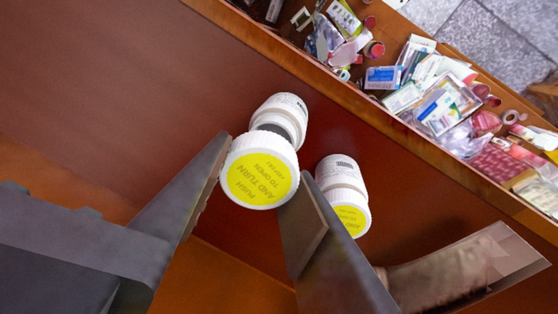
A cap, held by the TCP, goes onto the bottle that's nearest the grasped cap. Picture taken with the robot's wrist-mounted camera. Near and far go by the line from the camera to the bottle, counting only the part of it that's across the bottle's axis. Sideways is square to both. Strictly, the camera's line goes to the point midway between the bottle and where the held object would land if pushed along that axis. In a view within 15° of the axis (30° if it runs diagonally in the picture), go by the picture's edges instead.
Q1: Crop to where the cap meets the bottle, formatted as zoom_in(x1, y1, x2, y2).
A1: zoom_in(170, 80, 310, 220)
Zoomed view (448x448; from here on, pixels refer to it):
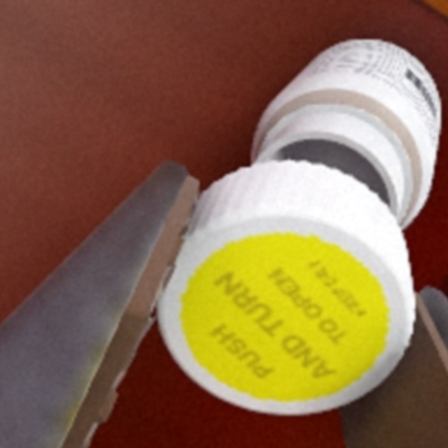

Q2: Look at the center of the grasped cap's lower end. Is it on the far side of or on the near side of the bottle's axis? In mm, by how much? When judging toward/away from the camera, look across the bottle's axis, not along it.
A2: near side, 1.9 mm

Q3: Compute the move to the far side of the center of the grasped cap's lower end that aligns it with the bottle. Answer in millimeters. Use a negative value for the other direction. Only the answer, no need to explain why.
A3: +1.9

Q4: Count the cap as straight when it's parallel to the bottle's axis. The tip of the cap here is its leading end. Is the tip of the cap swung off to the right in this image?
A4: No.

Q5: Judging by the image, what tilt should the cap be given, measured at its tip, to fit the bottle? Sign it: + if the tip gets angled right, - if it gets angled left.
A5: 10.4°

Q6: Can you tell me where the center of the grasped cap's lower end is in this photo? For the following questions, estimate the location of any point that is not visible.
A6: [291, 267]

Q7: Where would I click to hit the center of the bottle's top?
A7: [320, 206]

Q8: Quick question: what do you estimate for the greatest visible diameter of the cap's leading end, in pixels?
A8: 234 px

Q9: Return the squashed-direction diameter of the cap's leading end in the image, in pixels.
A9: 197 px

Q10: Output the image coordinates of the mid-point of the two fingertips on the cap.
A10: [274, 300]

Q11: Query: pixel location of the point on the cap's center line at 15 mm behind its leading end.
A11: [285, 323]

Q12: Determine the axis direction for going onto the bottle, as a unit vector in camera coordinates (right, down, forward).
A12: [0.16, -0.44, 0.88]

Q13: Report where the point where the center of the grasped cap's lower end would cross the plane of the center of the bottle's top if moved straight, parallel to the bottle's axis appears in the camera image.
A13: [325, 199]

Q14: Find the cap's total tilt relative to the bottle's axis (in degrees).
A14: 10.4°
